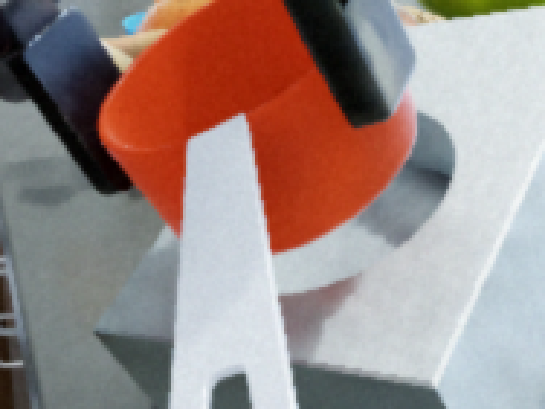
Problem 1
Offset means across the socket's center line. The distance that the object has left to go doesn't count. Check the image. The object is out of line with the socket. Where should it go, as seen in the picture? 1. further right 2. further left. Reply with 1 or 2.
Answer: 1
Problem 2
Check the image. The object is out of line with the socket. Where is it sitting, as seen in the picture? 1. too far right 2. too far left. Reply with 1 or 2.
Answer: 2
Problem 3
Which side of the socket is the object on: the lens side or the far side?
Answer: the lens side
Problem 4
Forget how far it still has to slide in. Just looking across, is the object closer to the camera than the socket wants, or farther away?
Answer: closer
